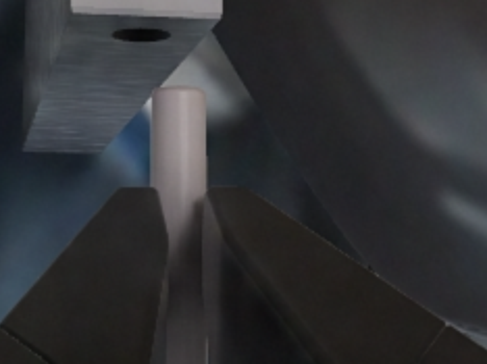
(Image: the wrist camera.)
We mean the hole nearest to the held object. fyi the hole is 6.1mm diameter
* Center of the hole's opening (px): (141, 35)
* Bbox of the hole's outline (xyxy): [110, 28, 171, 42]
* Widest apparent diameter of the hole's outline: 61 px
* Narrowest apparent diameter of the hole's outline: 14 px
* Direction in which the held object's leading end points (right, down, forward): [0.01, -0.98, 0.19]
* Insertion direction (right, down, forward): [0.01, -0.96, 0.27]
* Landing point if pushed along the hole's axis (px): (178, 40)
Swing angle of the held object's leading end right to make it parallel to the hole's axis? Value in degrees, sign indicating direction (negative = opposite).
0
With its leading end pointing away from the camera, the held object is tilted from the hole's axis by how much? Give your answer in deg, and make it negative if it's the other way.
-4
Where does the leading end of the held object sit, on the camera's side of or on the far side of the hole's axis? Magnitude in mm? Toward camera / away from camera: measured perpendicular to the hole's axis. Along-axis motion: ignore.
2.2 mm to the far side
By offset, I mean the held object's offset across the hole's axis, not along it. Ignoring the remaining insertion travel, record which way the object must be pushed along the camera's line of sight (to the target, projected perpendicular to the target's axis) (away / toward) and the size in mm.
Toward, 2.2 mm
